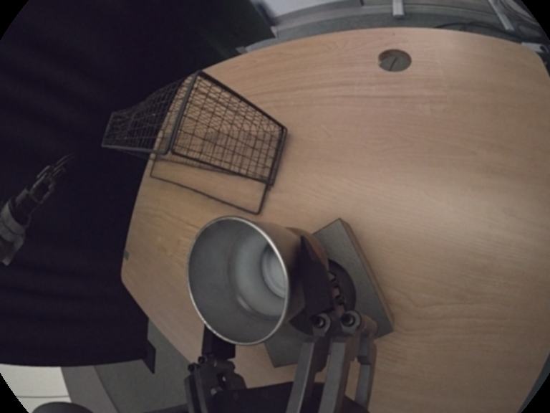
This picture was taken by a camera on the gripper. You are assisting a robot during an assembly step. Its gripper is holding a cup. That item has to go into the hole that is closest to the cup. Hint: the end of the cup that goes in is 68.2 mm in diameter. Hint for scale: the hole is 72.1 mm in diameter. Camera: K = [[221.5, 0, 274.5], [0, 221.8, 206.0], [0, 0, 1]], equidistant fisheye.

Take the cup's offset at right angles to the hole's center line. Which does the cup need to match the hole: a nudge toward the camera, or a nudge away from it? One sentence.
It needs a nudge toward the camera.

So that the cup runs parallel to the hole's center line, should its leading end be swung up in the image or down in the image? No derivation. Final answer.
down
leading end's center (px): (291, 265)
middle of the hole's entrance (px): (315, 297)
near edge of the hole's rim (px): (355, 289)
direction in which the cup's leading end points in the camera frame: [0.49, 0.10, 0.86]
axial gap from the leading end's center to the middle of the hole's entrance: 6.8 mm
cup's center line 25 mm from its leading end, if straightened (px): (276, 266)
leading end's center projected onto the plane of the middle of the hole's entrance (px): (294, 265)
